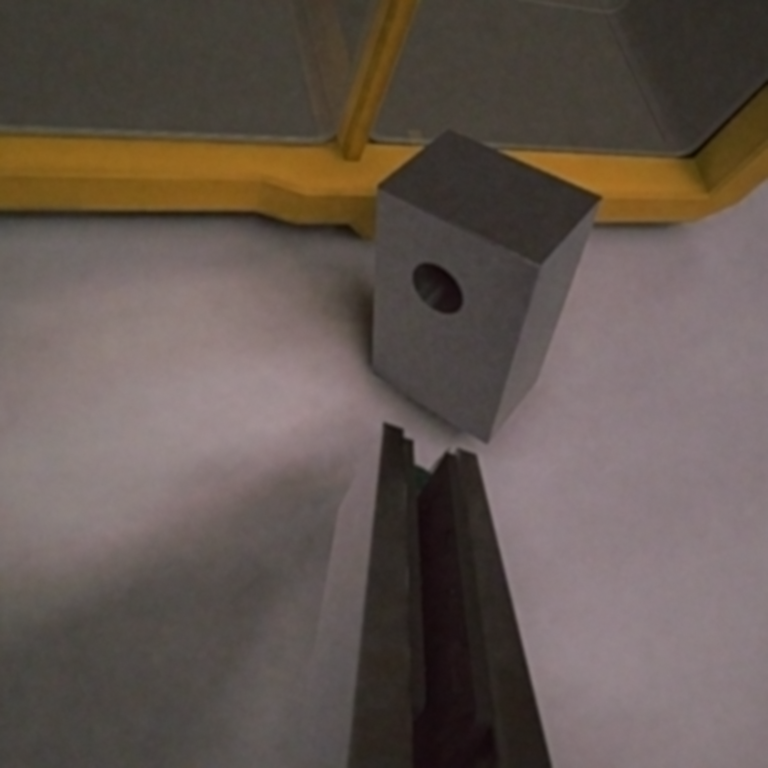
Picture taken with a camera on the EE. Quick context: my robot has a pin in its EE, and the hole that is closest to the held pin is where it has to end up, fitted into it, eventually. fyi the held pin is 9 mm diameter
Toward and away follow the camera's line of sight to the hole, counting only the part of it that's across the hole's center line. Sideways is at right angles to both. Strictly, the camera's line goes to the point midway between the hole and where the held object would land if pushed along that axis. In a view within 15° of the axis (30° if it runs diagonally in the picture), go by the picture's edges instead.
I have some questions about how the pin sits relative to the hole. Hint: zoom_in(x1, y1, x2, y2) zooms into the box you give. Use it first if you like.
zoom_in(290, 170, 690, 570)
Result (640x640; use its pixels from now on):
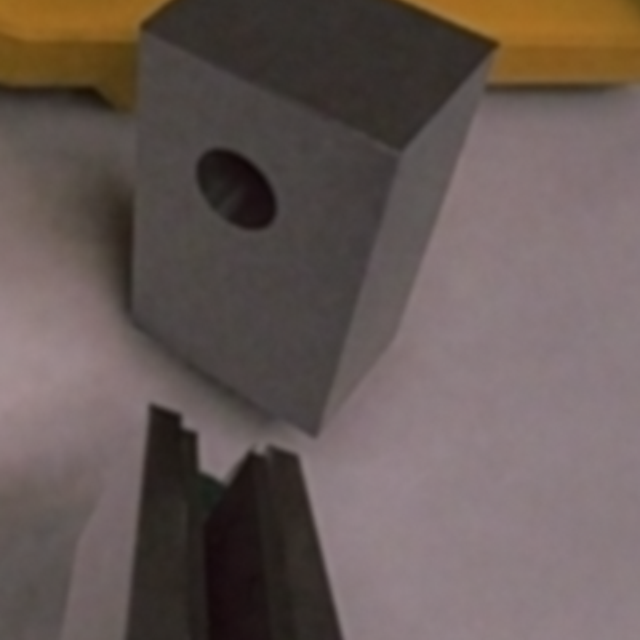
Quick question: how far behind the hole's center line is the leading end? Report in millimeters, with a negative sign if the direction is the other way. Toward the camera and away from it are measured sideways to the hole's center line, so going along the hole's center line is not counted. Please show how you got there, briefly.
Leading end at (257, 444), hole at (235, 190)
Gap along the axis ≈ 17.8 mm
Pushed straight in, it lands at (328, 357)
Its miss has a component of 63.3 px away from the viewer
Scale that way ≈ 4.53 px/mm
Offset = 63.3 / 4.53 = 14.0 mm
Final answer: 14.0
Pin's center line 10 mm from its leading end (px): (212, 497)
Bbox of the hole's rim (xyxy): [195, 147, 277, 231]
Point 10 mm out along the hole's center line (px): (190, 235)
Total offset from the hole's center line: 27.8 mm
